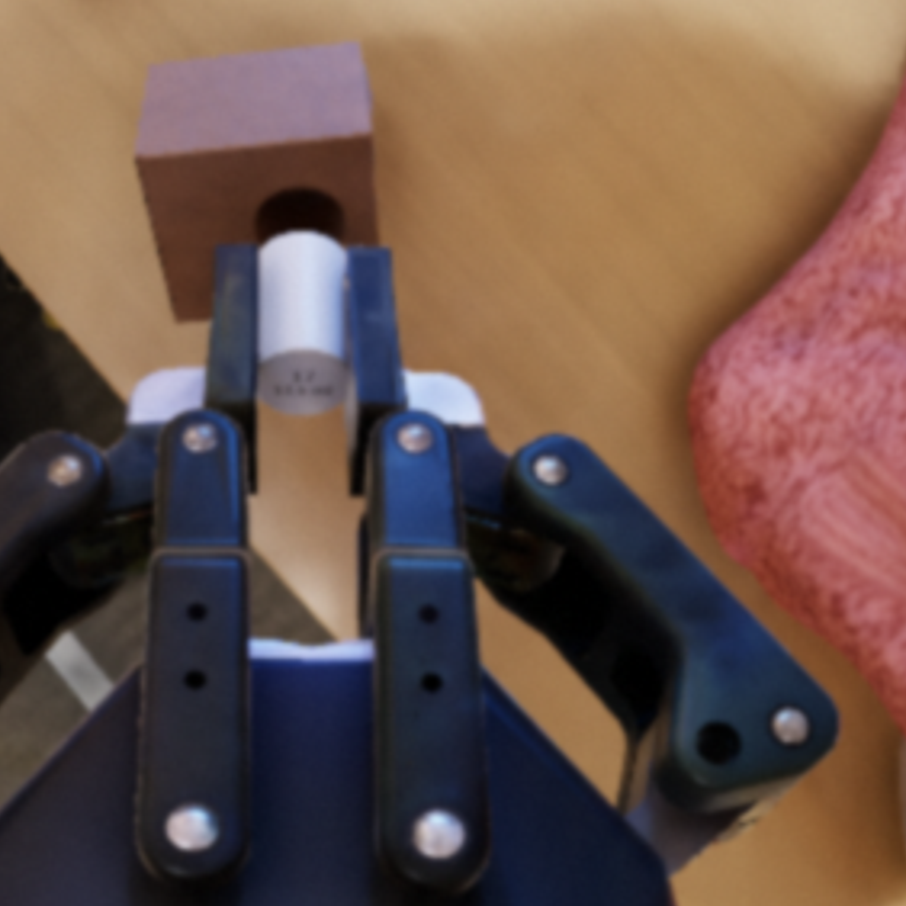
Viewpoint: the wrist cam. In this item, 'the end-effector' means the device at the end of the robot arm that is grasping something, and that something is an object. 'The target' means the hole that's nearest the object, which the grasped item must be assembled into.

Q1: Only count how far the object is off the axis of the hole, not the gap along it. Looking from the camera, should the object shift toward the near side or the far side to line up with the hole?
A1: Far side
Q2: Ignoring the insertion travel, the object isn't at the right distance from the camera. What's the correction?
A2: Move it farther from the camera.
